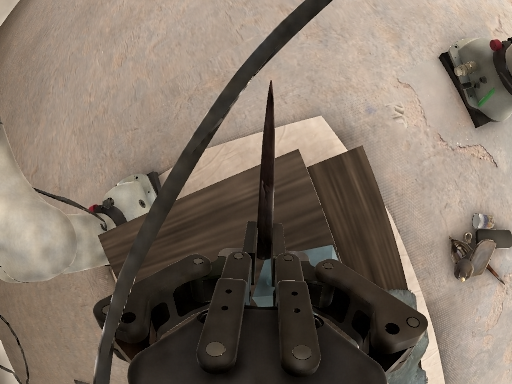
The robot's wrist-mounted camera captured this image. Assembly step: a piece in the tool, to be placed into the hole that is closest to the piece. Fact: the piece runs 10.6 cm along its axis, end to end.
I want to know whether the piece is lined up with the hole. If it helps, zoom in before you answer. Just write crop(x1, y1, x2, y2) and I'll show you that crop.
crop(190, 170, 330, 310)
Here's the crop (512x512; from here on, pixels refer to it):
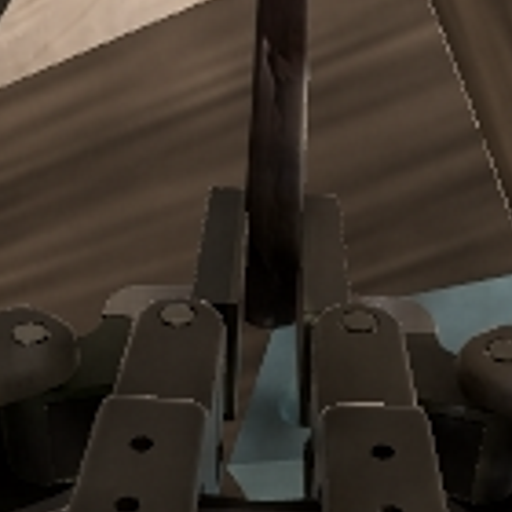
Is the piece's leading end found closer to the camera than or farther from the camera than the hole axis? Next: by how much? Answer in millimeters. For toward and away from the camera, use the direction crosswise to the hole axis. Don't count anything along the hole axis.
0 mm
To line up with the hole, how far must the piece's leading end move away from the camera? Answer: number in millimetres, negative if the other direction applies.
0
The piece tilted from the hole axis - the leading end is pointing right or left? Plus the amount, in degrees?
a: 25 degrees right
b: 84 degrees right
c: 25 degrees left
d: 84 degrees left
c
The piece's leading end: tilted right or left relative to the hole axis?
Left
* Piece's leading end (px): (268, 312)
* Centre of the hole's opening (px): (315, 393)
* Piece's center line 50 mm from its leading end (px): (282, 50)
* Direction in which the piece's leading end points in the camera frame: [-0.03, 0.91, 0.41]
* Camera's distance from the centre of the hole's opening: 18.5 cm
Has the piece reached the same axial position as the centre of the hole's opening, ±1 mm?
No
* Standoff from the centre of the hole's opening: 22 mm
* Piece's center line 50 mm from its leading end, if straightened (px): (138, 77)
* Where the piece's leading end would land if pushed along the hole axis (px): (315, 394)
